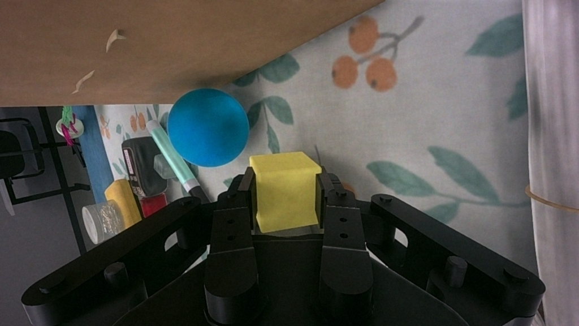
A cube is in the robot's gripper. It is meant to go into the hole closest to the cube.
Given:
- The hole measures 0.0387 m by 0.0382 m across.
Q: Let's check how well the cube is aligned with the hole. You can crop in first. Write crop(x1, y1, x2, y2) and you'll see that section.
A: crop(220, 130, 370, 280)
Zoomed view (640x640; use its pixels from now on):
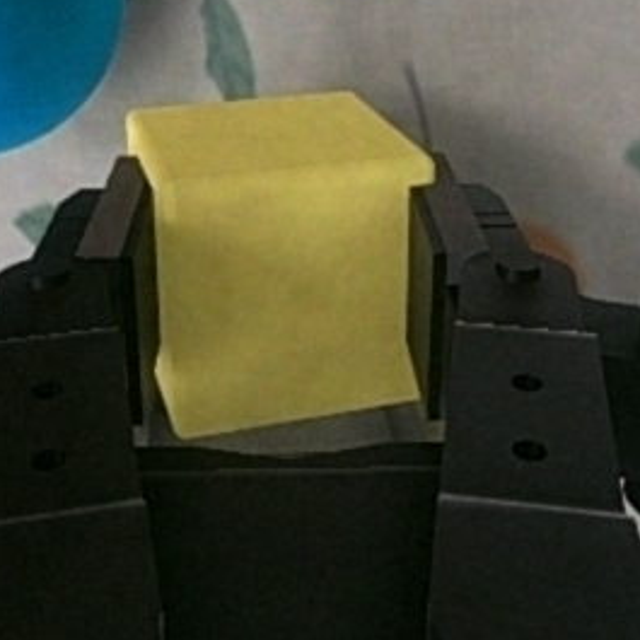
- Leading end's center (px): (274, 359)
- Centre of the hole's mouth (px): (273, 382)
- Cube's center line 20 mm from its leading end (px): (272, 236)
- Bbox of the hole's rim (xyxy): [130, 322, 430, 459]
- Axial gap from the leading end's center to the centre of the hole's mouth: 1.3 mm
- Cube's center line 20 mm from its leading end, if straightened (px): (273, 234)
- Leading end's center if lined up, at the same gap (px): (273, 374)
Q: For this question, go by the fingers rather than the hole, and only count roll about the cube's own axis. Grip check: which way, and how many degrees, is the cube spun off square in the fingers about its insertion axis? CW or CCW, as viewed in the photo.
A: CCW 15°
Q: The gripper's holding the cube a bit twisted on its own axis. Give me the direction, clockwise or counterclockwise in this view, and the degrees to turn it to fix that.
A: Clockwise, 15°
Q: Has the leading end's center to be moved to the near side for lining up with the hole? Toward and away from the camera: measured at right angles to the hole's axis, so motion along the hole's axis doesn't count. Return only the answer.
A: Yes
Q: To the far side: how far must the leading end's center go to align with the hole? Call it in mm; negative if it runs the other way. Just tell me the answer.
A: -4.6
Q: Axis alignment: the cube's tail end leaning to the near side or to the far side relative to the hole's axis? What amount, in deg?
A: 2° to the near side
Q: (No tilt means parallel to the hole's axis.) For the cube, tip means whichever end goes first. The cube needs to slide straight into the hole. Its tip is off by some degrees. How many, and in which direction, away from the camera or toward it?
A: 2 degrees, away from the camera.
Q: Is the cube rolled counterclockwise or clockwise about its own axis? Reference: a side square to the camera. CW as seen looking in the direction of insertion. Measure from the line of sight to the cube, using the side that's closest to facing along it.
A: Counterclockwise
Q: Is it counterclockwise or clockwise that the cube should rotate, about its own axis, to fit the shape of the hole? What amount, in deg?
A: 12° clockwise
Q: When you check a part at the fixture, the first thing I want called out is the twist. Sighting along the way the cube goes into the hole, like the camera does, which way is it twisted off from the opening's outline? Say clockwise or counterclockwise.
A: counterclockwise
